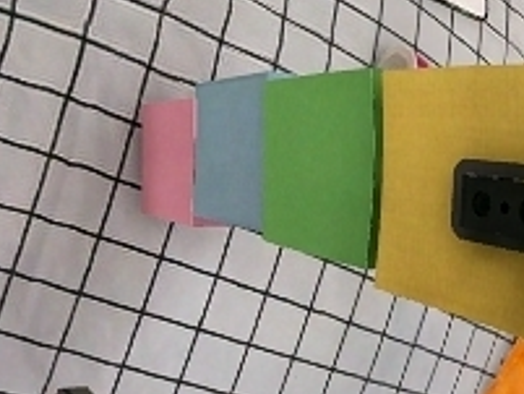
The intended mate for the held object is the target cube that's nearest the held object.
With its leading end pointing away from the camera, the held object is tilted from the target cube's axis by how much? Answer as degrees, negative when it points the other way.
-5
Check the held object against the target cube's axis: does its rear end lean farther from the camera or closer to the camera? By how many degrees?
farther, 5°
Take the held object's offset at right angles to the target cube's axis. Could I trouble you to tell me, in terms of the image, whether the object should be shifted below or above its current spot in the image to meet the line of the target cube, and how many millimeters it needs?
Above, 3.0 mm
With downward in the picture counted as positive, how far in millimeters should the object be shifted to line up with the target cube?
-3.0 mm
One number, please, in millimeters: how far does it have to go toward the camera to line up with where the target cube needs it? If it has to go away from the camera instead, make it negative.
-7.0 mm
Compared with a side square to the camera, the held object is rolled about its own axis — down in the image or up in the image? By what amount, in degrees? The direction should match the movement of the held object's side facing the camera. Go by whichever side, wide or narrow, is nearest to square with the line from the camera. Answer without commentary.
down, 4°
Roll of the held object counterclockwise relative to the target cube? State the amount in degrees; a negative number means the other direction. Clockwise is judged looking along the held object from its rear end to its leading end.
1
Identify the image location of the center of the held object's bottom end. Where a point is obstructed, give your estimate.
(436,180)
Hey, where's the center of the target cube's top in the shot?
(432,171)
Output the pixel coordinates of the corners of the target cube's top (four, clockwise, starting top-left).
(371,65), (481,85), (474,262), (365,271)
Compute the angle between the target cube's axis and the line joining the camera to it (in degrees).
51°
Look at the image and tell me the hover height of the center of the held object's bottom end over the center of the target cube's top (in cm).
0.78 cm
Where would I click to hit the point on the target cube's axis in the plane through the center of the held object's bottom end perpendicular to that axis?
(447,173)
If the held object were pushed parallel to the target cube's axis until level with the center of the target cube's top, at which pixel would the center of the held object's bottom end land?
(421,179)
